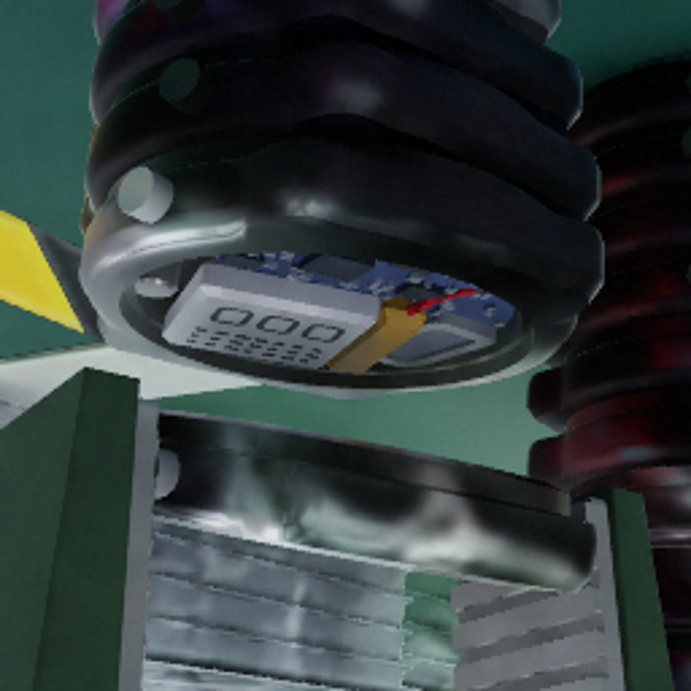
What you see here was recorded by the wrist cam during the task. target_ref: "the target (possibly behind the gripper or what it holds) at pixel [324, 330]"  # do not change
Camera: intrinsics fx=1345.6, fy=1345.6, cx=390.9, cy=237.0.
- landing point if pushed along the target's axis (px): (357, 368)
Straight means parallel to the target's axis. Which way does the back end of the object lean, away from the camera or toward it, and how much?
Away from the camera, 10.7 degrees.
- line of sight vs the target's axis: 71.8°
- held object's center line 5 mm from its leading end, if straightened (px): (346, 501)
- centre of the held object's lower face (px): (350, 449)
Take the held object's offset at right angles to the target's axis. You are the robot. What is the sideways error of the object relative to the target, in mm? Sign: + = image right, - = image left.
+4 mm
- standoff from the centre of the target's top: 8 mm
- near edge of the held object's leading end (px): (350, 437)
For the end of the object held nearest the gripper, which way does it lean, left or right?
left
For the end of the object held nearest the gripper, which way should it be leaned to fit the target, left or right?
right
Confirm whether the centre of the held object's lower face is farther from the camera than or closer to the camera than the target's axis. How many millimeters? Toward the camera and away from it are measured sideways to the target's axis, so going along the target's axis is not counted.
farther, 11 mm
